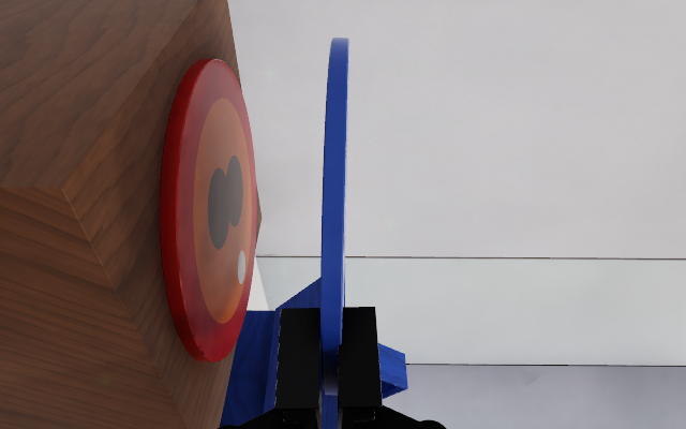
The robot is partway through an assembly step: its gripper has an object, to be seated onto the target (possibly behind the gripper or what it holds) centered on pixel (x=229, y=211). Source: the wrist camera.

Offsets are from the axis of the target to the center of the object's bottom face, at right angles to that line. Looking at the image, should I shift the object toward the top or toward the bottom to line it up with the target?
Shift it toward the top of the image.
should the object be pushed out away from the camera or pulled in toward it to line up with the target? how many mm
pushed out away from the camera, 19.8 mm
